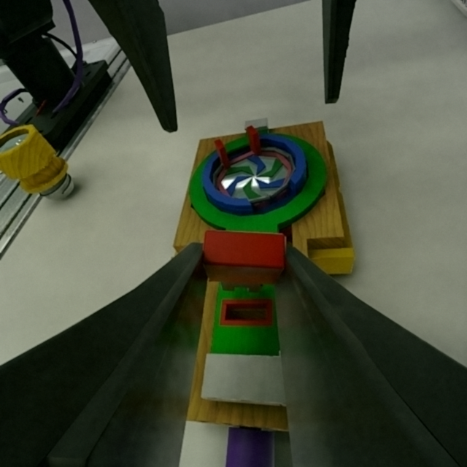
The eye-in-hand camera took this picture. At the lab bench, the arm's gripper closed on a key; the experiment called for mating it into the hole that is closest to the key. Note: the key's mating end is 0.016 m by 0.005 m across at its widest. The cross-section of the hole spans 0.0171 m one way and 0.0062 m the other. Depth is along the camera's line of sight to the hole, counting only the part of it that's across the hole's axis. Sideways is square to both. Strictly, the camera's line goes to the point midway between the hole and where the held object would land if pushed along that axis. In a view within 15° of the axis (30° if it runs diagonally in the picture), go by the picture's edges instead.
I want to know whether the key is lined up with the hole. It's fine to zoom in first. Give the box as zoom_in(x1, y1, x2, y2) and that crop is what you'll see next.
zoom_in(140, 180, 340, 380)
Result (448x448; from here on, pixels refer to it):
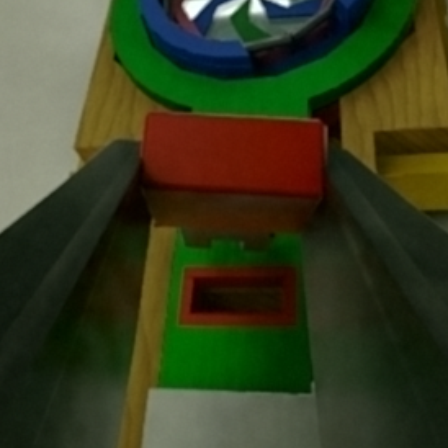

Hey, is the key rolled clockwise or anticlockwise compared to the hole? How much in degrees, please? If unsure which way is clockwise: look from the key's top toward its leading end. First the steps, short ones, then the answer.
Across its leading end, its midline runs from (189, 238) to (263, 242)
Matched to the hole, that would run from (189, 238) to (263, 242)
So it's rolled about 0°
Final answer: 0 degrees

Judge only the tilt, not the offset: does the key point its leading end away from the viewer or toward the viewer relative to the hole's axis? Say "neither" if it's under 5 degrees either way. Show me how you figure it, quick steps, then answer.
Leading end at (226, 240)
50 mm back along its center line: (233, 157)
If it were straight, that would be at (149, 78)
The difference has a component of 94.3 px toward the viewer
At about 6.13 px/mm, that's 94.3 / 6.13 = 15.4 mm
Its top leans asin(15.4 / 50) = 18° that way, so its leading end points away from the viewer
Final answer: Away

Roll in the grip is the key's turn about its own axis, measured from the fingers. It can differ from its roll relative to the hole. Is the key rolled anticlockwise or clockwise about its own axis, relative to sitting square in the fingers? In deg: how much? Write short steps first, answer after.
Across its leading end, its midline runs from (189, 238) to (263, 242)
Square in the fingers, that would run from (189, 238) to (263, 242)
So it's rolled about 0°
Final answer: 0 degrees

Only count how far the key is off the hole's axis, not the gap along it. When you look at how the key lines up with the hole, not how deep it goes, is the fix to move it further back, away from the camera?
No

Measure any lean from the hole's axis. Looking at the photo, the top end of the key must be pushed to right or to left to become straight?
left

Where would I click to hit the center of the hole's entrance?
(237, 295)

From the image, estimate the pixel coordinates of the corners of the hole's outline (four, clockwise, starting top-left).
(195, 279), (283, 278), (283, 312), (192, 311)

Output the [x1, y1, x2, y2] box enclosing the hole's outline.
[192, 278, 283, 312]

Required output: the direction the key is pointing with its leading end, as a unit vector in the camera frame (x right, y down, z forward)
[0.01, 0.38, 0.92]

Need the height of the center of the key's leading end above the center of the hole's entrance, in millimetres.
4.8 mm

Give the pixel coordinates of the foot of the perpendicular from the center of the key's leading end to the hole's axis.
(233, 286)

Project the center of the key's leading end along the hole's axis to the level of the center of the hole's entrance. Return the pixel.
(231, 250)
